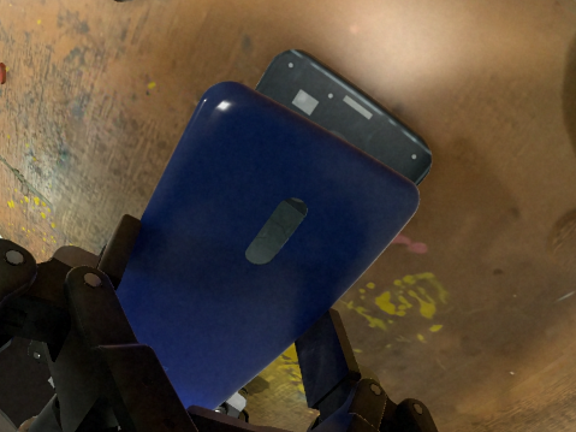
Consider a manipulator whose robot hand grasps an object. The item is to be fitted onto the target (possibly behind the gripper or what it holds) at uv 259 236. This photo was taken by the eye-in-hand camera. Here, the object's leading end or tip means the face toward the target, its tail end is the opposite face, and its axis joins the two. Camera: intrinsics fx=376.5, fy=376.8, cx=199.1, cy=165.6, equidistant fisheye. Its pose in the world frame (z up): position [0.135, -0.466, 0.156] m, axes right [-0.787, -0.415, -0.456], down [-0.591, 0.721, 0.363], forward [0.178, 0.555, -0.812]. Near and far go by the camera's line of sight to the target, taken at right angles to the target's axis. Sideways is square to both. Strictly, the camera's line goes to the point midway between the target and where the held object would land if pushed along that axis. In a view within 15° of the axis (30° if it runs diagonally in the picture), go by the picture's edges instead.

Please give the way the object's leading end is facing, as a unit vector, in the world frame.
[0.32, 0.14, -0.94]

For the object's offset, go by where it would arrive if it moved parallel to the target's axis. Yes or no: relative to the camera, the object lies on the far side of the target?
Yes

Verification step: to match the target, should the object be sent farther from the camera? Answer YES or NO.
NO

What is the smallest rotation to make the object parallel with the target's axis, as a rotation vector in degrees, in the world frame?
[-8, 19, 0]

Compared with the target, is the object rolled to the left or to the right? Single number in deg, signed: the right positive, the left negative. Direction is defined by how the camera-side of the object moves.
-2

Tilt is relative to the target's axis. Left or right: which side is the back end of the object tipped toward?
Right

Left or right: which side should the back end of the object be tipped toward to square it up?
Left

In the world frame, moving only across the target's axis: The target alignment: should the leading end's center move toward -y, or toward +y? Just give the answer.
-y
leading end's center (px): [207, 312]
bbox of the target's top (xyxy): [141, 38, 444, 352]
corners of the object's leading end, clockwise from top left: [215, 69], [428, 191], [203, 415], [71, 365]
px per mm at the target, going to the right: 2.0
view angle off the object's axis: 48°
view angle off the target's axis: 38°
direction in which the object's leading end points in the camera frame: [0.12, -0.43, 0.89]
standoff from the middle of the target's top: 53.8 mm
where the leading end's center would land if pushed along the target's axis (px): [255, 241]
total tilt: 20°
